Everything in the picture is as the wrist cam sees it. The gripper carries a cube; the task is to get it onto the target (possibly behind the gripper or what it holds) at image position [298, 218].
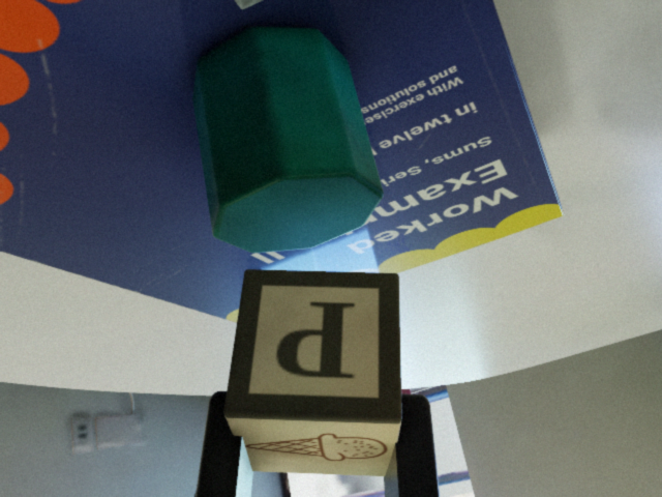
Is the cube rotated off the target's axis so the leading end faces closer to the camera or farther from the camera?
farther
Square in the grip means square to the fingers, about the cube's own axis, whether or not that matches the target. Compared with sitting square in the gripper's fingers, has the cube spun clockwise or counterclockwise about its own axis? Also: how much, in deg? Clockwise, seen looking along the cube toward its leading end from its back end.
counterclockwise, 2 deg
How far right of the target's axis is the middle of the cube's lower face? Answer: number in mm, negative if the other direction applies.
1.4
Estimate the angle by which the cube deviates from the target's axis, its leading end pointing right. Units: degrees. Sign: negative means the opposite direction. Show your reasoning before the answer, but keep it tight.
Leading end at (323, 311)
20 mm back along its center line: (318, 404)
If it were straight, that would be at (343, 408)
The difference has a component of 23.2 px left
At about 5.24 px/mm, that's 23.2 / 5.24 = 4.4 mm
Its back end leans asin(4.4 / 20) = 13° that way, so its leading end points right
Final answer: 13
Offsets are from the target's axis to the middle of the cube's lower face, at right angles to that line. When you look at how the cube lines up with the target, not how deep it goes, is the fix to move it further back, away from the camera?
Yes
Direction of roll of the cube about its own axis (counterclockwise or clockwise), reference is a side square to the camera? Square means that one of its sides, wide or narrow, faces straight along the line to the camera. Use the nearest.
counterclockwise
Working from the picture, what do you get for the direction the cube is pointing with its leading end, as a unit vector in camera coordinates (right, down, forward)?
[0.04, -0.81, 0.58]
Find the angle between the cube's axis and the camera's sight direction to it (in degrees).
60 deg
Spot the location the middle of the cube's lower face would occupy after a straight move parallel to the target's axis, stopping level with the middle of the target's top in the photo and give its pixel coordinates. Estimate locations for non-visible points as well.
(301, 200)
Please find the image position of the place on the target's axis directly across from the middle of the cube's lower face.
(319, 324)
